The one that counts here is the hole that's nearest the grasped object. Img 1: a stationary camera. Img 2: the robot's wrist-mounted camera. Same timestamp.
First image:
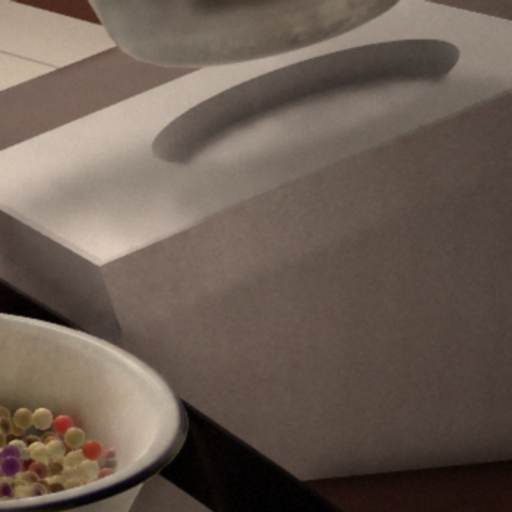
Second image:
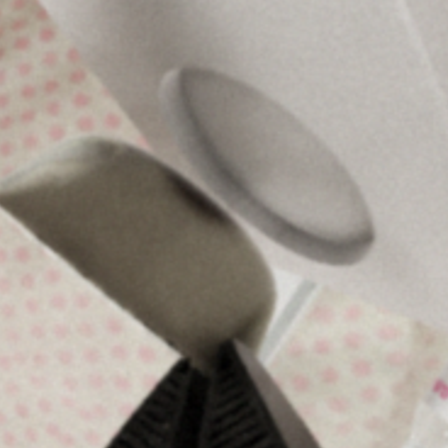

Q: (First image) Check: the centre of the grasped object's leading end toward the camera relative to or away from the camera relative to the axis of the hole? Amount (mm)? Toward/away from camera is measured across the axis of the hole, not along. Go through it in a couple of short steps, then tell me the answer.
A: The first image: leading end at (276, 38), hole at (303, 99)
The second image: leading end at (188, 203), hole at (258, 175)
Let g be the gap along the axis, d the offset away from the first image's camera, and s the offset to the right in the first image
s ≈ -2.0 mm
In the first image it looks 17.5 mm out along the axis: 0.97 g + 0.24 d = 17.5
In the second image it looks -10.8 mm across the axis (right is positive): 0.78 d + 0.63 s = -10.8
Solving: g = 21.1 mm, d = -12.2 mm
So: Toward, 12.2 mm
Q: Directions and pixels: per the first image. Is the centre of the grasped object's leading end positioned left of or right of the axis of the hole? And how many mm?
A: Left, 2.0 mm
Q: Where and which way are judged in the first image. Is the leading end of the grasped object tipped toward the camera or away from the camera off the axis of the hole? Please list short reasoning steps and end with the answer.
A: Leading end at (276, 38)
10 mm back along its center line: (267, 2)
If it were straight, that would be at (264, 3)
The difference has a component of 0.2 px away from the camera
At about 0.79 px/mm, that's 0.2 / 0.79 = 0.3 mm
Its tail end leans asin(0.3 / 10) = 2° that way, so its leading end points toward the camera
So: Toward
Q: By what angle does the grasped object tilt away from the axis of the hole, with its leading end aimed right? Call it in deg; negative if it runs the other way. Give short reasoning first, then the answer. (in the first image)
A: Leading end at (276, 38)
10 mm back along its center line: (267, 2)
If it were straight, that would be at (264, 3)
The difference has a component of 2.7 px right
At about 3.79 px/mm, that's 2.7 / 3.79 = 0.7 mm
Its tail end leans asin(0.7 / 10) = 4° that way, so its leading end points left
So: -4
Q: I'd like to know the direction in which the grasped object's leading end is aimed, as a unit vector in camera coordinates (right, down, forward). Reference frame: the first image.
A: [0.25, 0.93, 0.26]
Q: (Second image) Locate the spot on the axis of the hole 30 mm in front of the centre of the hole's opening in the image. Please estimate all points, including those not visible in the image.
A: (198, 242)
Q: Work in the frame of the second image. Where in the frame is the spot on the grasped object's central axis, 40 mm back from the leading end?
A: (109, 300)
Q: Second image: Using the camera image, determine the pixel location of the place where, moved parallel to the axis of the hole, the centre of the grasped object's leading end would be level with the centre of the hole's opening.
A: (230, 158)
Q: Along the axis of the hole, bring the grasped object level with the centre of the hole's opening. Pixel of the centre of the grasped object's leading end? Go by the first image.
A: (299, 112)
